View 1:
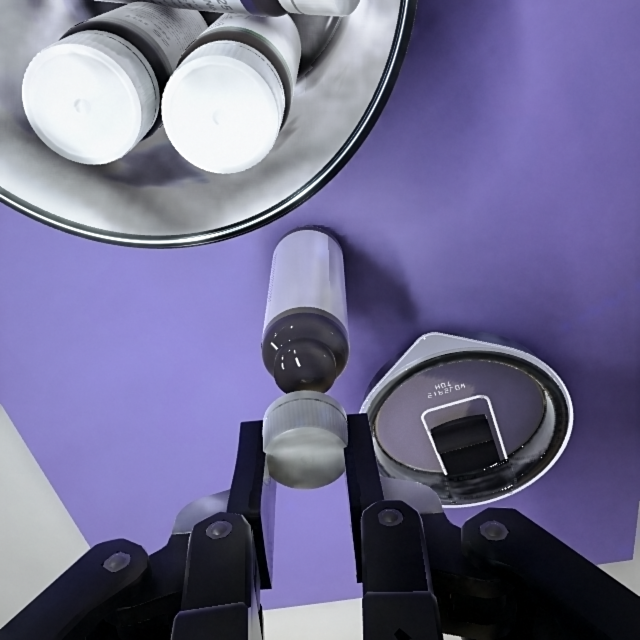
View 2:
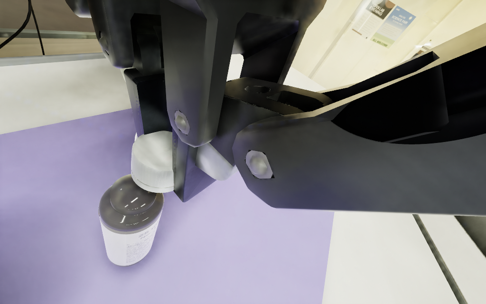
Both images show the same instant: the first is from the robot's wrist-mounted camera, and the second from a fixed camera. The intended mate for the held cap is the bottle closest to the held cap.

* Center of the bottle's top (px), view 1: [304, 374]
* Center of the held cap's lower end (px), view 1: [305, 422]
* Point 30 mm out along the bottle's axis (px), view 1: [302, 459]
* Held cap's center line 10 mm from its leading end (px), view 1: [306, 449]
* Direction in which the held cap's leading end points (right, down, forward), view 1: [-0.04, -0.54, 0.84]
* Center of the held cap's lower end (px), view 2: [161, 170]
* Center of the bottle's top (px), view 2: [135, 189]
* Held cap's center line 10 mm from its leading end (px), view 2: [164, 154]
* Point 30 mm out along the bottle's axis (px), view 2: [138, 135]
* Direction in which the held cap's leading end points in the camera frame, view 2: [-0.40, 0.69, 0.60]
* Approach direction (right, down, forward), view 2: [-0.42, 0.67, 0.62]
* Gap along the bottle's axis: 6.9 mm
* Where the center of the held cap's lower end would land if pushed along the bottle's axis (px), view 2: [159, 180]
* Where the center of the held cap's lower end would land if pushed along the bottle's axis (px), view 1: [305, 404]
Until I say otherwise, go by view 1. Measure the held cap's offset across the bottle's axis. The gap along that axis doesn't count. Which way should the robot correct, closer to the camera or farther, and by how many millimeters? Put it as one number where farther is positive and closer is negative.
-10.0 mm
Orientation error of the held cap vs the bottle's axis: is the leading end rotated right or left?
Left
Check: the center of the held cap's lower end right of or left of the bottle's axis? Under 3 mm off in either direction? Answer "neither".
neither
